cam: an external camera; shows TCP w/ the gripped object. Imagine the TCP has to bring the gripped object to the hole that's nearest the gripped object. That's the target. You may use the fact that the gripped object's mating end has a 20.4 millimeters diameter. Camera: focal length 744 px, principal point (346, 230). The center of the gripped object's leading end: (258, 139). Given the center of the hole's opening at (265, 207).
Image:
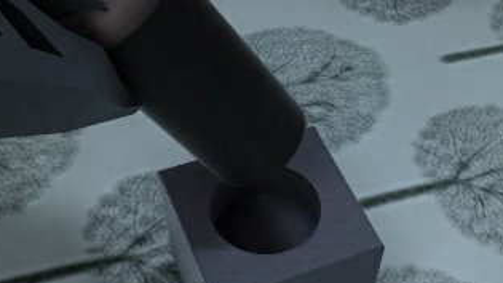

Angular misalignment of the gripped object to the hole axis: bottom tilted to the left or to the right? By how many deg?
right, 33.4°

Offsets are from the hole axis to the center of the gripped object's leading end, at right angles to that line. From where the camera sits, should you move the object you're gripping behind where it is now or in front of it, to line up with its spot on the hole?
In front

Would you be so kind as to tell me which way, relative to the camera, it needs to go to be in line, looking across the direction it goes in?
Toward the camera
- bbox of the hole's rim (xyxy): [209, 163, 321, 254]
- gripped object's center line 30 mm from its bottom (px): (152, 34)
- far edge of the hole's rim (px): (266, 163)
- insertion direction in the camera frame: [-0.10, 0.56, 0.82]
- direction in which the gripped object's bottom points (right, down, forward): [0.46, 0.45, 0.76]
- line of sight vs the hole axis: 35.6°
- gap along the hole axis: 13.6 mm
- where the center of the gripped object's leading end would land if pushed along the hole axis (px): (258, 184)
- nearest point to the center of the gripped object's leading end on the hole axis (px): (266, 163)
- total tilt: 33.4°
